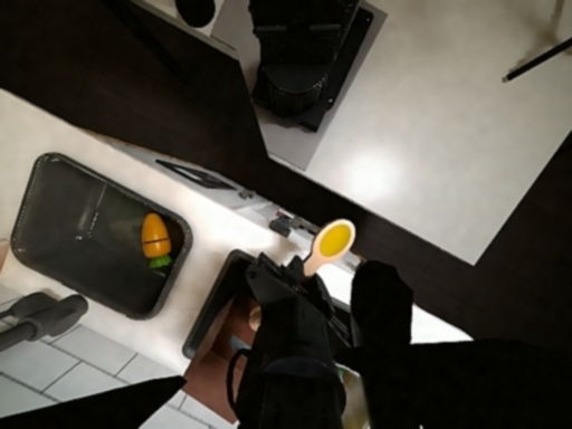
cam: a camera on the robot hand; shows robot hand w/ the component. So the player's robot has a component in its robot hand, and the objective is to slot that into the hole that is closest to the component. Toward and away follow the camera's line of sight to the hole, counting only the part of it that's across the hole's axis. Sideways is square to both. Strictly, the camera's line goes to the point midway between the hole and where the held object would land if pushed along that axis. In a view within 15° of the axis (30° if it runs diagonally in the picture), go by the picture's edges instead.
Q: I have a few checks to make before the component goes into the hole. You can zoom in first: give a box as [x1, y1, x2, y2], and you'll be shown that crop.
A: [190, 280, 310, 400]
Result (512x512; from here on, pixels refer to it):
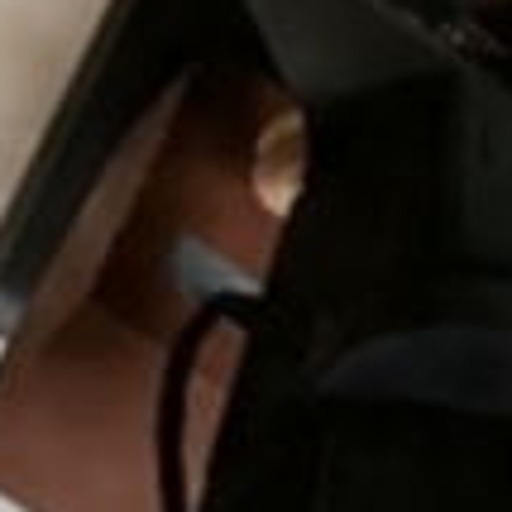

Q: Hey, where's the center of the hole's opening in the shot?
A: (221, 288)

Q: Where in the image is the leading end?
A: (270, 197)

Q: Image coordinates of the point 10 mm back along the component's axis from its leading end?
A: (297, 168)

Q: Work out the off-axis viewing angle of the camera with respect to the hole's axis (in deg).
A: 47°

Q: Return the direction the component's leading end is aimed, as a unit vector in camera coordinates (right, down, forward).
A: [-0.67, 0.74, 0.02]

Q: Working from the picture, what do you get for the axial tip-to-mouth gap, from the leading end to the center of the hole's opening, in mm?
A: 17.5 mm

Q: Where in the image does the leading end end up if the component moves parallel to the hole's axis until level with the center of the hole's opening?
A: (227, 244)

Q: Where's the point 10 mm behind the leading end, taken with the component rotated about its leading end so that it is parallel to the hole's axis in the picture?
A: (295, 169)

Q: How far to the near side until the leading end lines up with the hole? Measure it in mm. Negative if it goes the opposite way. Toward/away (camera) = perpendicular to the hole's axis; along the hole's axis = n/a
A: +8.9

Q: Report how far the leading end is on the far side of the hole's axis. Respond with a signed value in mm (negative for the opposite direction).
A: +8.9

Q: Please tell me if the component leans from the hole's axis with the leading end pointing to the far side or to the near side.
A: near side
